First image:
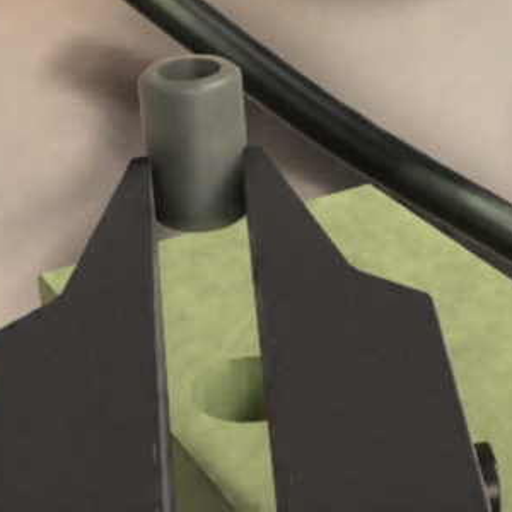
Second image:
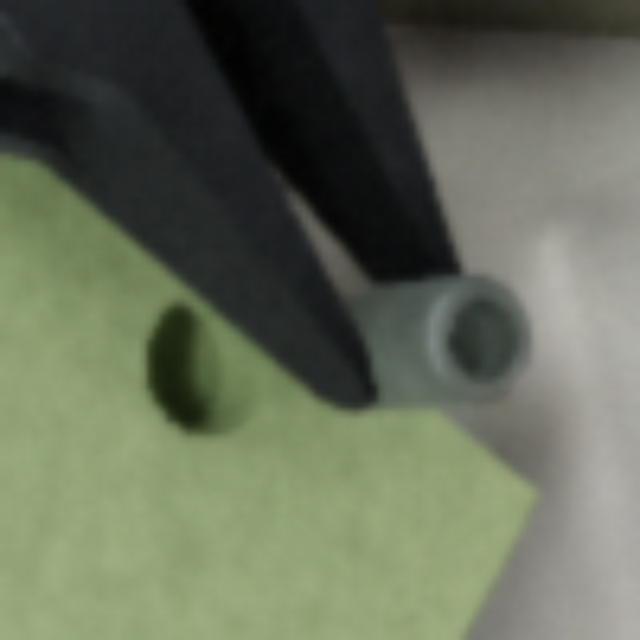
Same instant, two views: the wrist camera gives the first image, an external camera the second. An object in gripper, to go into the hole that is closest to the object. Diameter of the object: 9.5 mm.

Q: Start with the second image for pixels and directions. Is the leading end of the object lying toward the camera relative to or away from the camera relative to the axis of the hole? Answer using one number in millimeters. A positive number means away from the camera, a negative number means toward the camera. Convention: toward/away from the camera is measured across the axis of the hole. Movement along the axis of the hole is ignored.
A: 3.8
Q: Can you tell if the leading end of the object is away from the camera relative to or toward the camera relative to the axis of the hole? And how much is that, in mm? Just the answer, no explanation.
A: 3.8 mm away
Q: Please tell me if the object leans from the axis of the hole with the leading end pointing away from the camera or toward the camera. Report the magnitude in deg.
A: 0.6 deg toward
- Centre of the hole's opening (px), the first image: [250, 388]
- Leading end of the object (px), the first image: [201, 213]
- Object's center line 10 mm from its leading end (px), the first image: [192, 116]
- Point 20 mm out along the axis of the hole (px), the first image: [236, 206]
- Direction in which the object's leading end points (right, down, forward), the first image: [0.08, 0.93, 0.35]
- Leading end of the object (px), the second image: [369, 349]
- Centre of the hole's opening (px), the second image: [209, 364]
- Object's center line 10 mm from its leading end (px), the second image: [445, 343]
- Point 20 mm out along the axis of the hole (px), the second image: [336, 353]
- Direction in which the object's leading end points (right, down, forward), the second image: [-0.47, -0.01, 0.88]
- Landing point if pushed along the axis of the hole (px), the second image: [248, 360]
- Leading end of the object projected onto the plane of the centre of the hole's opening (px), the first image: [215, 381]
